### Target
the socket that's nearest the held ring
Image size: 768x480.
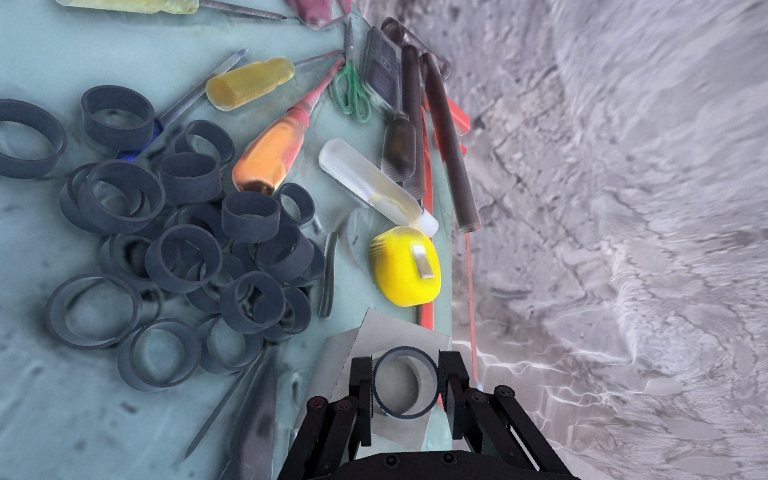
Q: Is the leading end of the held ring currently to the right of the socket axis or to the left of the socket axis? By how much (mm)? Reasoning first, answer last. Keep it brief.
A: Leading end at (404, 385), socket at (388, 381)
Gap along the axis ≈ 14.3 mm
Pushed straight in, it lands at (401, 394)
Its miss has a component of 15.8 px right
Scale that way ≈ 2.06 px/mm
Offset = 15.8 / 2.06 = 7.7 mm
Final answer: 7.7 mm right

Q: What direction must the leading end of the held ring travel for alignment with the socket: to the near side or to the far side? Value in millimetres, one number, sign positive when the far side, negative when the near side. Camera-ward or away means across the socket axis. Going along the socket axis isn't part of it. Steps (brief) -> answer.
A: Leading end at (404, 385), socket at (388, 381)
Gap along the axis ≈ 14.3 mm
Pushed straight in, it lands at (401, 394)
Its miss has a component of 7.4 px to the near side
Scale that way ≈ 2.06 px/mm
Offset = 7.4 / 2.06 = 3.6 mm
Final answer: 3.6

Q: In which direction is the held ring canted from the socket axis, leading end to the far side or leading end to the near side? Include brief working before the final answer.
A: Leading end at (404, 385)
10 mm back along its center line: (405, 382)
If it were straight, that would be at (407, 378)
The difference has a component of 4.4 px to the near side
At about 2.29 px/mm, that's 4.4 / 2.29 = 1.9 mm
Its back end leans asin(1.9 / 10) = 11° that way, so its leading end points to the far side
Final answer: Far side

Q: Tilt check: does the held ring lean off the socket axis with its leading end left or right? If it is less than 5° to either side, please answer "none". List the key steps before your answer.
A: Leading end at (404, 385)
10 mm back along its center line: (405, 382)
If it were straight, that would be at (407, 378)
The difference has a component of 0.4 px left
At about 2.32 px/mm, that's 0.4 / 2.32 = 0.2 mm
Its back end leans asin(0.2 / 10) = 1° that way, so its leading end points right
Final answer: none

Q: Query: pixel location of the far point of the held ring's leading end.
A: (414, 353)

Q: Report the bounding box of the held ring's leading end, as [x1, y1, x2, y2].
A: [372, 352, 437, 420]

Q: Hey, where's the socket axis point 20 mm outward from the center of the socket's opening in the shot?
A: (392, 367)

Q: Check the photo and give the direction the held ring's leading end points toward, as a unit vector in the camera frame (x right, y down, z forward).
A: [0.01, 0.45, 0.89]
